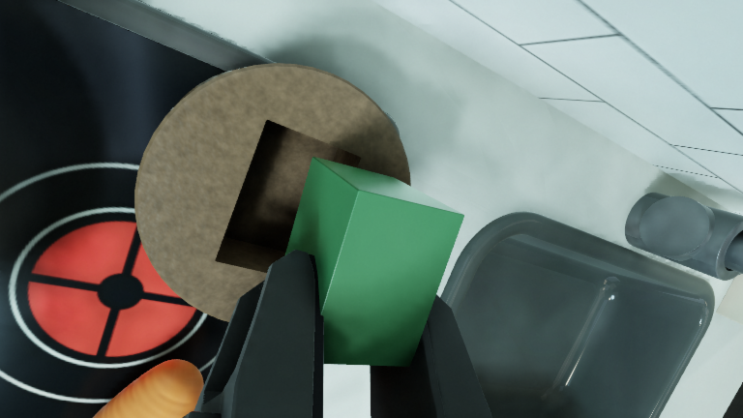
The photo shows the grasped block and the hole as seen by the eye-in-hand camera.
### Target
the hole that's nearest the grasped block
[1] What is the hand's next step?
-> Roll the grasped block 6° clockwise, as seen from its tail end. Move the grasped block 12.7 mm left and 7.8 mm up in the image. Then push it straight in.
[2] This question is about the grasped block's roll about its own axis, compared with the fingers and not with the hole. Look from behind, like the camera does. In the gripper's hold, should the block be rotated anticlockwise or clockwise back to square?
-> It should be rotated clockwise by 7 degrees.
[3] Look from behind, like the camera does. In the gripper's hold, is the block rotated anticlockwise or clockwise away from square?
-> It's rotated anticlockwise by 7 degrees.
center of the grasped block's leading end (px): (336, 230)
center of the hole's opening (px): (290, 207)
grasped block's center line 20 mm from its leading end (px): (360, 257)
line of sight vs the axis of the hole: 20°
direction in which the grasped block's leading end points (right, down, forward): [-0.37, -0.29, 0.88]
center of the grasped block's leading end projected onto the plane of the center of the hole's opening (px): (334, 227)
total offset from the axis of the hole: 15.0 mm
